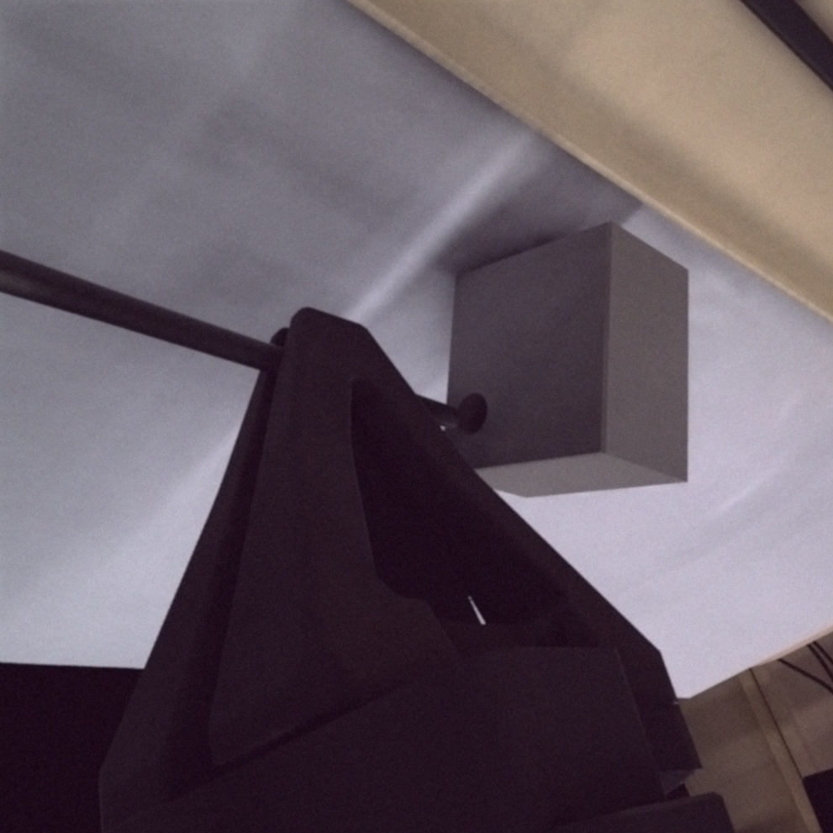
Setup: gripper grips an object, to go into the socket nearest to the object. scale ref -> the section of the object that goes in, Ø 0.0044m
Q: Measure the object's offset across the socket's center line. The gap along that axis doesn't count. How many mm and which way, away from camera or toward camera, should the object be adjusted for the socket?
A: 1.6 mm toward the camera.
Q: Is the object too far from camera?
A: Yes
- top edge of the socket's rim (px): x=478, y=393
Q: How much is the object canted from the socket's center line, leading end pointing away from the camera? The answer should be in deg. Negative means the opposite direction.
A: +1
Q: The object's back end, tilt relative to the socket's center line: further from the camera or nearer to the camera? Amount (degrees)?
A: 1 deg nearer
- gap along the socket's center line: 2.5 mm
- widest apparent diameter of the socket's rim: 44 px
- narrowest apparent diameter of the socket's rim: 30 px
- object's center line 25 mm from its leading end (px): x=353, y=385
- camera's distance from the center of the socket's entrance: 17.0 cm
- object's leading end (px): x=454, y=418
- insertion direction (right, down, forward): [0.73, 0.22, 0.65]
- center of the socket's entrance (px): x=471, y=414
